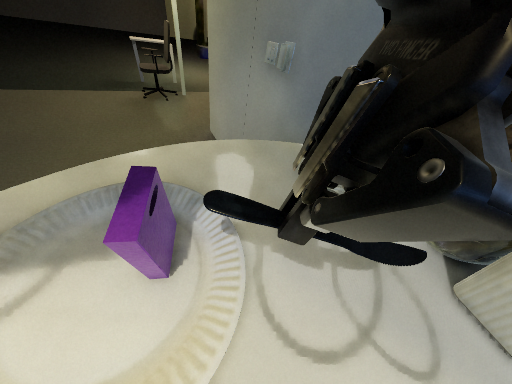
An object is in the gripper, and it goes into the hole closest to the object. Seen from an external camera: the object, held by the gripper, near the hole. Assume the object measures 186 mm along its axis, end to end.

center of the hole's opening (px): (153, 199)
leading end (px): (203, 197)
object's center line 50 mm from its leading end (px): (269, 216)
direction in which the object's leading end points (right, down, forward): [-0.96, -0.29, -0.08]
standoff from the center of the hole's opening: 33 mm
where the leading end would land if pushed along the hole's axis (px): (154, 196)
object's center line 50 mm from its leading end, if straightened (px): (270, 197)
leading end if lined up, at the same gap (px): (203, 199)
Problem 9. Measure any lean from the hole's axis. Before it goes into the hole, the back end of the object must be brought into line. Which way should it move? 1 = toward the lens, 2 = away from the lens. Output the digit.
2
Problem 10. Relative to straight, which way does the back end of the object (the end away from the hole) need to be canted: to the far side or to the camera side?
Far side
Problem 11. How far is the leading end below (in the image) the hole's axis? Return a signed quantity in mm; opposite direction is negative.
-2
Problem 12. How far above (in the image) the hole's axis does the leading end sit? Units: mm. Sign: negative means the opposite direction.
2
